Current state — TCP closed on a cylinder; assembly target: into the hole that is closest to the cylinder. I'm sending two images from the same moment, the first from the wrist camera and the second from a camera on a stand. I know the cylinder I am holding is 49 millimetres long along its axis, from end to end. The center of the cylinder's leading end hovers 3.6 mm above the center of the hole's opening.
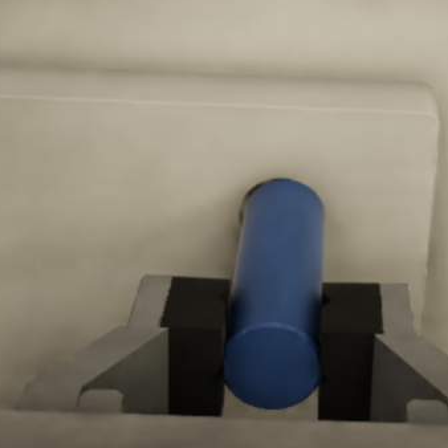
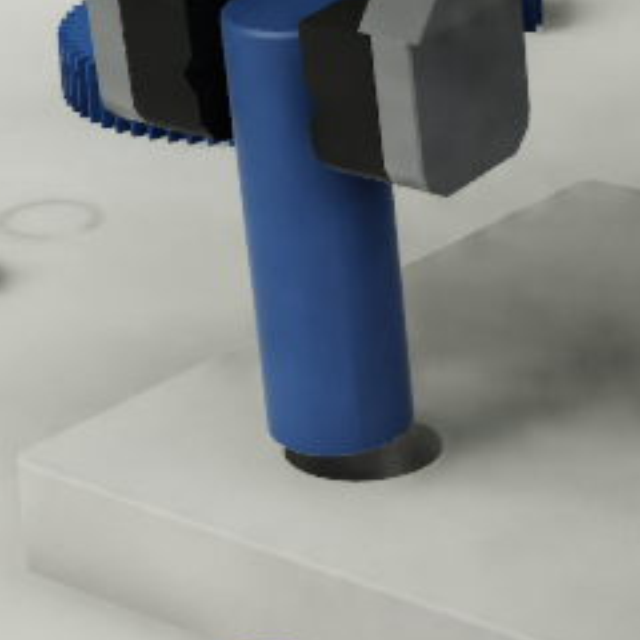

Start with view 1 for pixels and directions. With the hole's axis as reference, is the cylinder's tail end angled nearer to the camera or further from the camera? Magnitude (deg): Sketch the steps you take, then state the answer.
Leading end at [284, 214]
30 mm back along its center line: [277, 299]
If it were straight, that would be at [278, 312]
The difference has a component of 12.2 px nearer to the camera
At about 4.76 px/mm, that's 12.2 / 4.76 = 2.6 mm
Its tail end leans asin(2.6 / 30) = 5° that way, so its leading end points further from the camera
=> 5° nearer
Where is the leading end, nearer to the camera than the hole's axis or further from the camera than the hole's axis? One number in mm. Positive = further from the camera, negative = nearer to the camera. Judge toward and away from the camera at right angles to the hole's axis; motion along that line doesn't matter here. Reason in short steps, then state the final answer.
View 1: leading end at [284, 214], hole at [281, 216]
View 2: leading end at [341, 422], hole at [363, 445]
Let g be the gap along the axis, d the offset away from view 1's camera, and s the offset to the right in view 1
s ≈ 0.6 mm
In view 1 it looks -0.3 mm out along the axis: 0.55 g + 0.83 d = -0.3
In view 2 it looks 2.6 mm out along the axis: 0.91 g + 0.31 d + 0.29 s = 2.6
Solving: g = 3.6 mm, d = -2.7 mm
=> -2.7
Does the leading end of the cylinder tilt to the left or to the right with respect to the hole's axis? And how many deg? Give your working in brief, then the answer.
Leading end at [284, 214]
30 mm back along its center line: [277, 299]
If it were straight, that would be at [278, 312]
The difference has a component of 1.6 px to the left
At about 5.77 px/mm, that's 1.6 / 5.77 = 0.3 mm
Its tail end leans asin(0.3 / 30) = 1° that way, so its leading end points to the right
=> 1° right
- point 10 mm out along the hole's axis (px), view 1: [279, 245]
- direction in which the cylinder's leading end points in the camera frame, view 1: [0.00, -0.28, 0.96]
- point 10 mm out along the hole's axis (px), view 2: [359, 361]
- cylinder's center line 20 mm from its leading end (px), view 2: [323, 257]
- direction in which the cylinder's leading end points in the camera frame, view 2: [0.11, 0.88, 0.46]
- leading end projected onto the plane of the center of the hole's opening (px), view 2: [342, 452]
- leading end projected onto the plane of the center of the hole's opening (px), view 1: [285, 204]
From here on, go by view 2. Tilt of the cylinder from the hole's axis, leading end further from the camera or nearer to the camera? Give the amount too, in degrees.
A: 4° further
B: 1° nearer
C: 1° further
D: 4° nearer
A
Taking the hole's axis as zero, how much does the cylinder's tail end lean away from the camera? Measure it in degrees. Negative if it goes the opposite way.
-4
